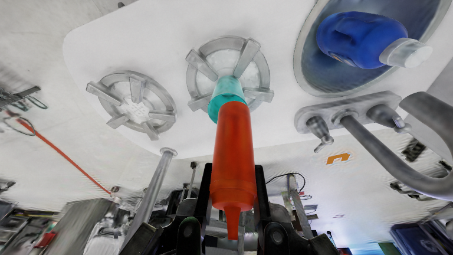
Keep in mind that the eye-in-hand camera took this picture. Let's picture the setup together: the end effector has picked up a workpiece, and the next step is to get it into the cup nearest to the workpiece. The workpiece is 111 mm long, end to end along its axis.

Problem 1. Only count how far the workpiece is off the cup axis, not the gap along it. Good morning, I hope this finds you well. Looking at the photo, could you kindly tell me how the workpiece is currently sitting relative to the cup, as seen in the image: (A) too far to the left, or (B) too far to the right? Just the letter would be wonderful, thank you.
B

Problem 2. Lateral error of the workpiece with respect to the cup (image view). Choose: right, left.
Right

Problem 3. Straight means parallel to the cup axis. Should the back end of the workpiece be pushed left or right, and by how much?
Right, 2°

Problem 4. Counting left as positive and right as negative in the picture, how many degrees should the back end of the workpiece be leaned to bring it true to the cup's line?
-2°

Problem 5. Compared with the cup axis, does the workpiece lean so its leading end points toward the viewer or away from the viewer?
toward

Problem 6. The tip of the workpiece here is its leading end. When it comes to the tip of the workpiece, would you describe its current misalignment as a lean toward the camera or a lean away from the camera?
Toward
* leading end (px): (234, 113)
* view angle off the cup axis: 36 deg
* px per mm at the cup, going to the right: 0.8
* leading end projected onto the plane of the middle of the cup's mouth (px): (234, 109)
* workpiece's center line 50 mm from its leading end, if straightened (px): (235, 148)
